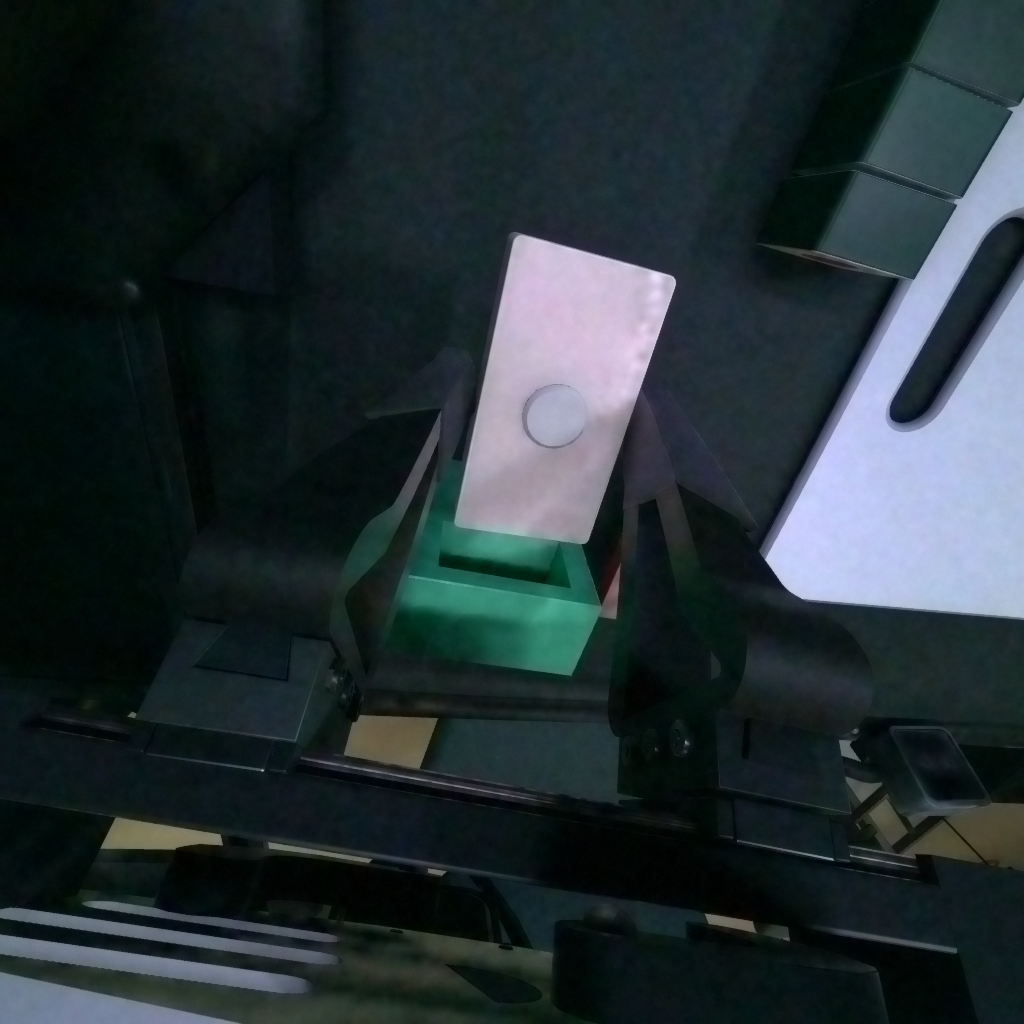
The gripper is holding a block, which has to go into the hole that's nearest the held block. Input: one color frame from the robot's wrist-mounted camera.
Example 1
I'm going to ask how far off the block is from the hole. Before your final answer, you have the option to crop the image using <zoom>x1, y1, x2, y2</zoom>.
<zoom>130, 310, 710, 890</zoom>
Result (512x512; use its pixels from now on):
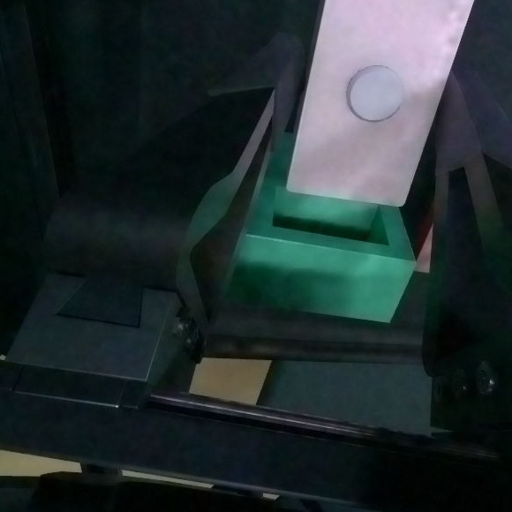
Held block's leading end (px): (341, 183)
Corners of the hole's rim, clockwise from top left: (276, 185), (378, 204), (389, 245), (272, 226)
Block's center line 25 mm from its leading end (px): (360, 114)
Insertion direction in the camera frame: [-0.25, 0.84, 0.48]
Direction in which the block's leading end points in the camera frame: [-0.23, 0.84, 0.48]
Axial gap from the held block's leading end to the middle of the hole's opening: 20.3 mm
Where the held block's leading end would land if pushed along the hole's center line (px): (326, 231)
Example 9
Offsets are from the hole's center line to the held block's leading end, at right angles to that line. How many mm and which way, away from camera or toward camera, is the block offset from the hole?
10.8 mm toward the camera.
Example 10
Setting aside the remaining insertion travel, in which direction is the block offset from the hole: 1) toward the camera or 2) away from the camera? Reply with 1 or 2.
1
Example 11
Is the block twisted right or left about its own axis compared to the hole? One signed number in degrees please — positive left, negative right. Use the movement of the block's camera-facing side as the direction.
0
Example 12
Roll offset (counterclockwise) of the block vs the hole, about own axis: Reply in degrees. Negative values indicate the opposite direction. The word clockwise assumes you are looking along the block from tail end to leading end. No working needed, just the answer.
0
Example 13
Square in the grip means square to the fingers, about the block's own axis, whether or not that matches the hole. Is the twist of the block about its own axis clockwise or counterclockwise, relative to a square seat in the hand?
Counterclockwise
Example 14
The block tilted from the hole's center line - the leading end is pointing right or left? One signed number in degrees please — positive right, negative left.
1
